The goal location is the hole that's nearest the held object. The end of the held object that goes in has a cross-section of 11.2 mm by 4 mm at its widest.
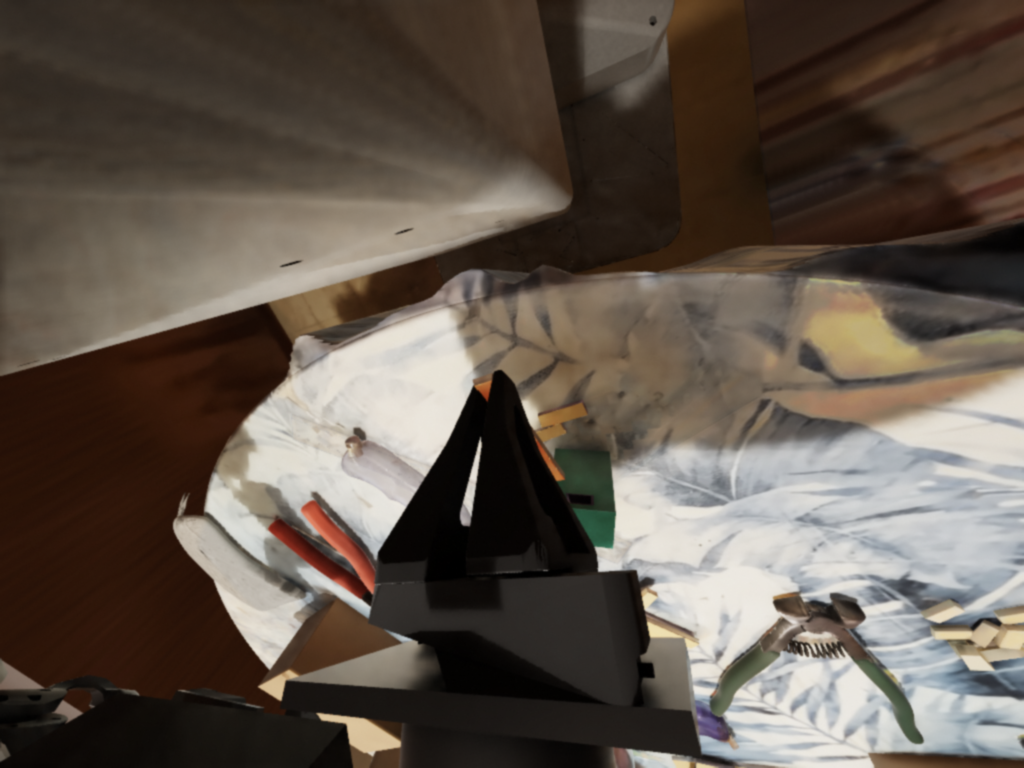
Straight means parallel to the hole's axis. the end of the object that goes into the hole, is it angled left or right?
right

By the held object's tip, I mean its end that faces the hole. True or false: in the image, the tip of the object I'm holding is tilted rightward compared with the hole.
True

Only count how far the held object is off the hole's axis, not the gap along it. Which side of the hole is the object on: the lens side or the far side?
the far side

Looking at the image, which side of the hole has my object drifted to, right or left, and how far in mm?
Left, 14 mm

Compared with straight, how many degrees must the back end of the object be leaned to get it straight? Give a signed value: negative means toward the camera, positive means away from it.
+24°

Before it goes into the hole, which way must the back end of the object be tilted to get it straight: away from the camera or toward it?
The back end must be tilted 24° away from the camera.
